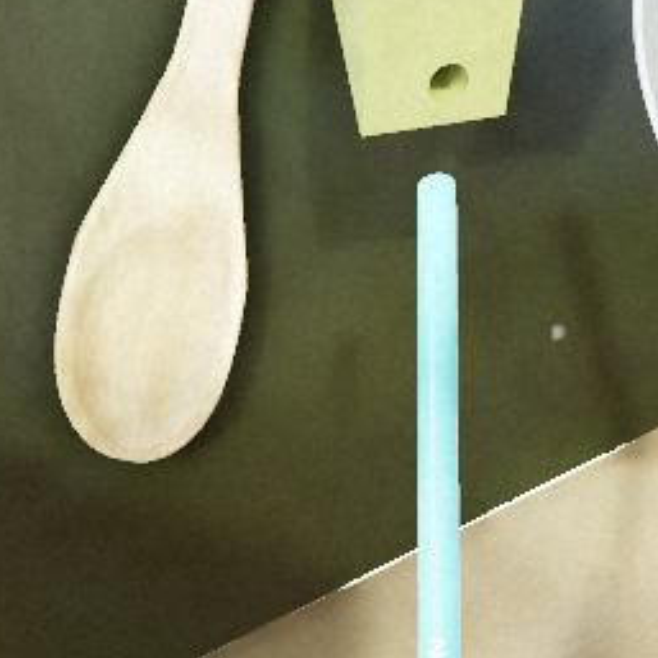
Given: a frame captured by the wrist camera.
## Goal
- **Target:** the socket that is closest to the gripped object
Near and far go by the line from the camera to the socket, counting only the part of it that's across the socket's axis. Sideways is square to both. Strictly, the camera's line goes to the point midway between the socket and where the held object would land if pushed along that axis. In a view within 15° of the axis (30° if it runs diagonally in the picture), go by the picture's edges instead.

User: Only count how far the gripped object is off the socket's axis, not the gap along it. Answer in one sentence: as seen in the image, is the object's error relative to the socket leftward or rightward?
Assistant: Its error is leftward.
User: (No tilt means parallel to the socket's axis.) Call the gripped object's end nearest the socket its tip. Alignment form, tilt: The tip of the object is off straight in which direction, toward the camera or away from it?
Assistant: The tip is off straight by 10° toward the camera.
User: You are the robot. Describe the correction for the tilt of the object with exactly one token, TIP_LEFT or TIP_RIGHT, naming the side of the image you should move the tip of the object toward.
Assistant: TIP_LEFT
